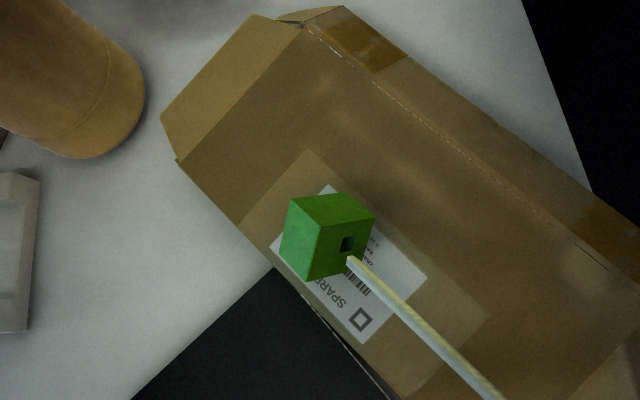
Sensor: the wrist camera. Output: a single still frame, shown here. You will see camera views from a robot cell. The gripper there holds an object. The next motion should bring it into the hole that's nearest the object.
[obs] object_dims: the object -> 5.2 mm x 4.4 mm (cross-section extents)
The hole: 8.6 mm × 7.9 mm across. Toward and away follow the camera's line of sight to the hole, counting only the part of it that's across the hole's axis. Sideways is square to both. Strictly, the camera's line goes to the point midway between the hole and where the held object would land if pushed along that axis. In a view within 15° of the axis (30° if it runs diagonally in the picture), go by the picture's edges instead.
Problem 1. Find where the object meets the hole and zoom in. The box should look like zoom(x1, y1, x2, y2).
zoom(290, 210, 390, 310)
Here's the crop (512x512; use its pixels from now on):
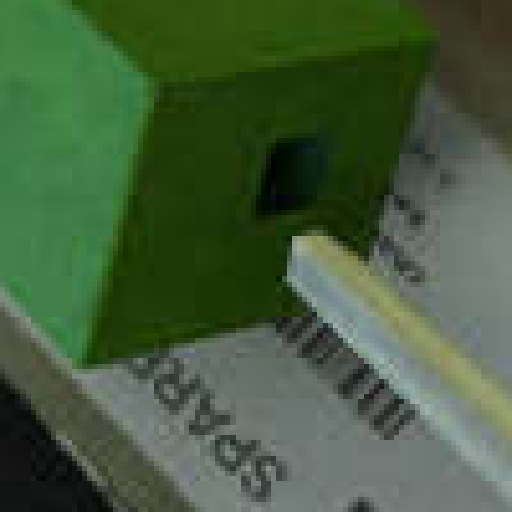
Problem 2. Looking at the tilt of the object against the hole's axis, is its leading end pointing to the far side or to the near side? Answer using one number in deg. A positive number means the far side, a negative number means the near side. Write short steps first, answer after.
Leading end at (303, 255)
20 mm back along its center line: (438, 384)
If it were straight, that would be at (450, 393)
The difference has a component of 14.2 px to the near side
At about 6.25 px/mm, that's 14.2 / 6.25 = 2.3 mm
Its tail end leans asin(2.3 / 20) = 7° that way, so its leading end points to the far side
=> 7
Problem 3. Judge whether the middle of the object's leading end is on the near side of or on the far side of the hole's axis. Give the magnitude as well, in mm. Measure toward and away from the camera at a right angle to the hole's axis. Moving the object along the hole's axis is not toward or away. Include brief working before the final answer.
Leading end at (303, 255), hole at (294, 174)
Gap along the axis ≈ 8.1 mm
Pushed straight in, it lands at (249, 203)
Its miss has a component of 13.7 px to the near side
Scale that way ≈ 6.55 px/mm
Offset = 13.7 / 6.55 = 2.1 mm
=> 2.1 mm to the near side
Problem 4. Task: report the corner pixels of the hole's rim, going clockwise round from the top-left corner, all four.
(272, 141), (339, 128), (316, 206), (249, 220)
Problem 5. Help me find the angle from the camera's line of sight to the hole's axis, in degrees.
54
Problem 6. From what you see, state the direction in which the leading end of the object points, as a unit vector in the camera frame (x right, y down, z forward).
[-0.50, -0.43, 0.75]
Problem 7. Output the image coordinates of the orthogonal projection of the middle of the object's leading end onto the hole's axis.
(350, 224)
